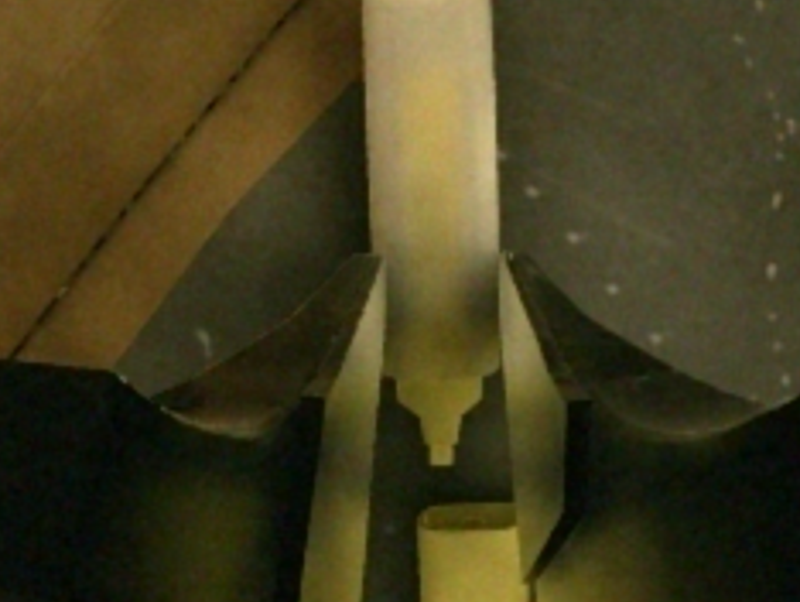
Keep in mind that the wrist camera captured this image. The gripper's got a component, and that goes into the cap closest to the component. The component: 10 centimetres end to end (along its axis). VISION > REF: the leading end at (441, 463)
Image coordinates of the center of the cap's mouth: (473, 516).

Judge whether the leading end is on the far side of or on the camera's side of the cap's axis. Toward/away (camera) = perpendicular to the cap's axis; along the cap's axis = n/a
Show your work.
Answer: Leading end at (441, 463), cap at (473, 516)
Gap along the axis ≈ 15.3 mm
Pushed straight in, it lands at (443, 529)
Its miss has a component of 11.9 px towards the camera
Scale that way ≈ 1.83 px/mm
Offset = 11.9 / 1.83 = 6.5 mm
Answer: camera's side

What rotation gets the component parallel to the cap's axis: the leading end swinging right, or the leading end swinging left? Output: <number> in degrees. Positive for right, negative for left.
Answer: 1

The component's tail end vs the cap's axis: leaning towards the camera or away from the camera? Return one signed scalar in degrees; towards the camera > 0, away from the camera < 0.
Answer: 11
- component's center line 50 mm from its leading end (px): (434, 229)
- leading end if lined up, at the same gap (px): (471, 452)
